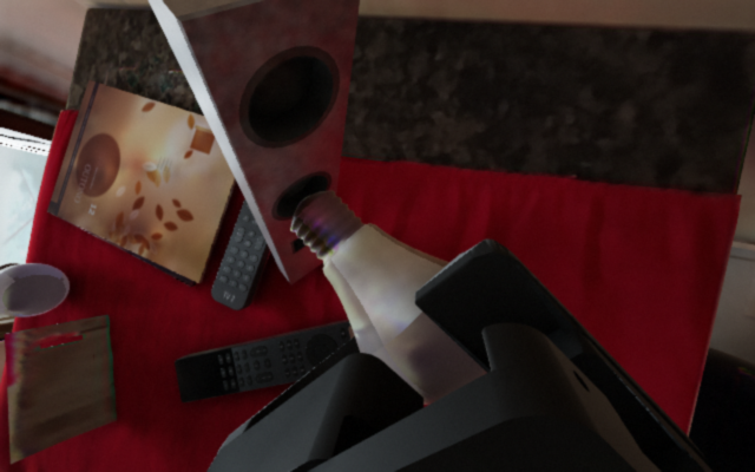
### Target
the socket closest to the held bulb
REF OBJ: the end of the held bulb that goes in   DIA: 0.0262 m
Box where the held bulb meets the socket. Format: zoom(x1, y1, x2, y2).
zoom(180, 100, 510, 430)
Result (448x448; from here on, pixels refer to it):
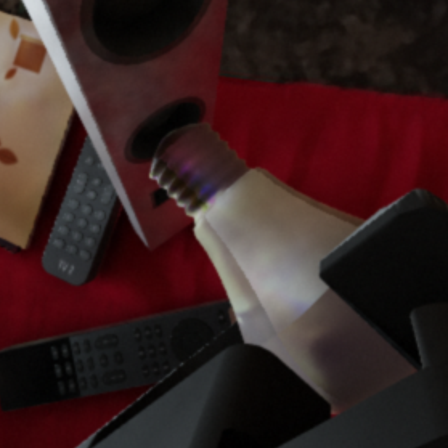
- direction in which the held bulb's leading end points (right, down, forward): [-0.70, -0.72, 0.03]
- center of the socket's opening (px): (167, 131)

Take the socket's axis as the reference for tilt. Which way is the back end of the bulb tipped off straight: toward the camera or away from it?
The back end is tipped away from the camera.
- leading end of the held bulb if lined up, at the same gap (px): (174, 141)
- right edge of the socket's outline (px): (199, 107)

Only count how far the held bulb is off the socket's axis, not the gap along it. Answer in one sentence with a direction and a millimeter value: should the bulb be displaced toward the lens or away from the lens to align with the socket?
It should be displaced 4.7 mm away from the lens.

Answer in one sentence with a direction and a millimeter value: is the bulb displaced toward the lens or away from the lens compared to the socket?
It is displaced 4.7 mm toward the lens.

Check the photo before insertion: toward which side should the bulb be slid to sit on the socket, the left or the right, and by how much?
The right, 1.0 mm

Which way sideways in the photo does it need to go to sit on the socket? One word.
right

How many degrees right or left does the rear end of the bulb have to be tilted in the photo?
5° left.

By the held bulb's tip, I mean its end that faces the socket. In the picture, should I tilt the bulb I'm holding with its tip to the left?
No
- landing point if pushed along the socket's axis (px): (160, 128)
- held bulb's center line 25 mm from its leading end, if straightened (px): (214, 195)
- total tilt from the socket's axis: 9°
